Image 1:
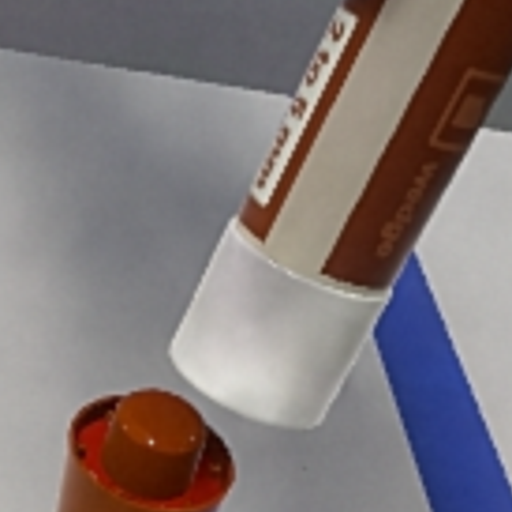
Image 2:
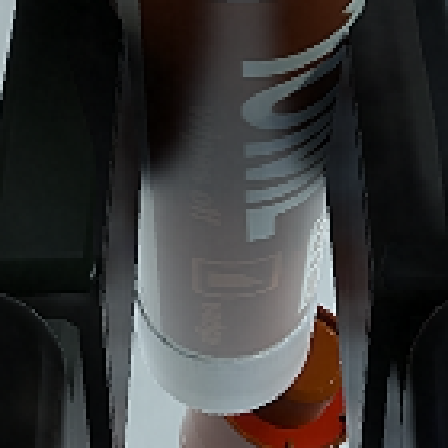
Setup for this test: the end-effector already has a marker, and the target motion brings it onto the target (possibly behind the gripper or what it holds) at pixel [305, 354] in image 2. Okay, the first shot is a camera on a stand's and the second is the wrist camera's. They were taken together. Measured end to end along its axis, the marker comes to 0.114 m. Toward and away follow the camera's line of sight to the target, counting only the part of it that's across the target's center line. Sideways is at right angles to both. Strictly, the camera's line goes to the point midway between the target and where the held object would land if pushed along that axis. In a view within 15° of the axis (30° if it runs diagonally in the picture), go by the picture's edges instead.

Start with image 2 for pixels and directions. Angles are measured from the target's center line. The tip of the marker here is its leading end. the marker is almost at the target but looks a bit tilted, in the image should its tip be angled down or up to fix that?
its tip should be angled down.
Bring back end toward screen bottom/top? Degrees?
Toward screen top, 5.0°
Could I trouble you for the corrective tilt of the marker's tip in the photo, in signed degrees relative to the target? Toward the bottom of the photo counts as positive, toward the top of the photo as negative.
+5.0°
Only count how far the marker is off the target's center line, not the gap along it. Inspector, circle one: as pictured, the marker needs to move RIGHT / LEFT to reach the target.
Right
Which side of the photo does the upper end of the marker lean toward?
The left.
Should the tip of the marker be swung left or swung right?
It should be swung left.
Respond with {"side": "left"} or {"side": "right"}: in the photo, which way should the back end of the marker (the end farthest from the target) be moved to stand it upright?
{"side": "right"}
